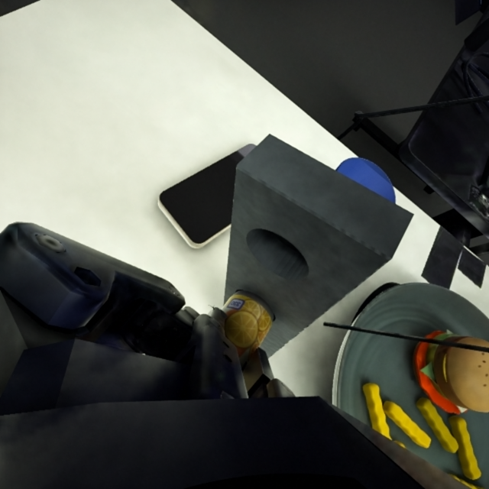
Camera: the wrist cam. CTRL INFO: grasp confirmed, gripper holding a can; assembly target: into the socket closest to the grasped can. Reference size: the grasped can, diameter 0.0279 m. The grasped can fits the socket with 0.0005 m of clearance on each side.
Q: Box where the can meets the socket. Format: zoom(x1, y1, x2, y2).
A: zoom(180, 250, 280, 350)
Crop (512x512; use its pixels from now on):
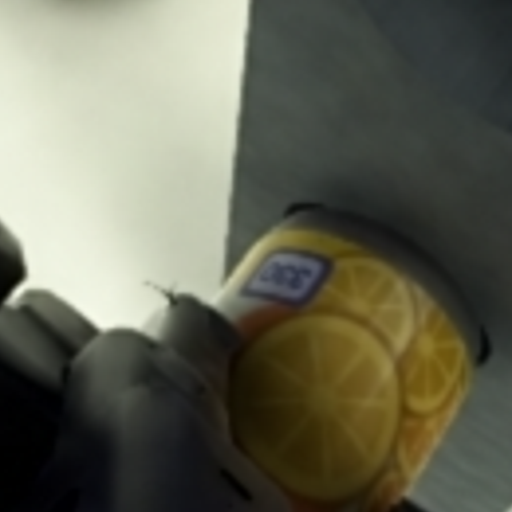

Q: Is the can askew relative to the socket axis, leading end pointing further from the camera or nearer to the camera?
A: further

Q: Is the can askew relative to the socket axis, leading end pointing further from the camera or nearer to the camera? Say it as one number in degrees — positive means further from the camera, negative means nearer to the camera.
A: 14

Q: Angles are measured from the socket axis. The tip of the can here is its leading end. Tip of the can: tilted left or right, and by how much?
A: Left by 2°

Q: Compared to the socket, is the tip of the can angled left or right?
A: Left.

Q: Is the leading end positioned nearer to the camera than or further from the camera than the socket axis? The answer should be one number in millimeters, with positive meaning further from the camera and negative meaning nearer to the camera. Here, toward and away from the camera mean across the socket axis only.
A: -6.5

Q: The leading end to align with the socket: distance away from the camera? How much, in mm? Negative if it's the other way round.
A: 6.5
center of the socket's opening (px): [384, 285]
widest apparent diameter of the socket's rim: 252 px
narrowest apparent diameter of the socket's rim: 77 px
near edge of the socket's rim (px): [409, 251]
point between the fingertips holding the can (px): [239, 485]
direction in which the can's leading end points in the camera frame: [0.50, -0.57, 0.65]
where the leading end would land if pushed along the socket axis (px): [393, 269]
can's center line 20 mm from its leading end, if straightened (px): [268, 442]
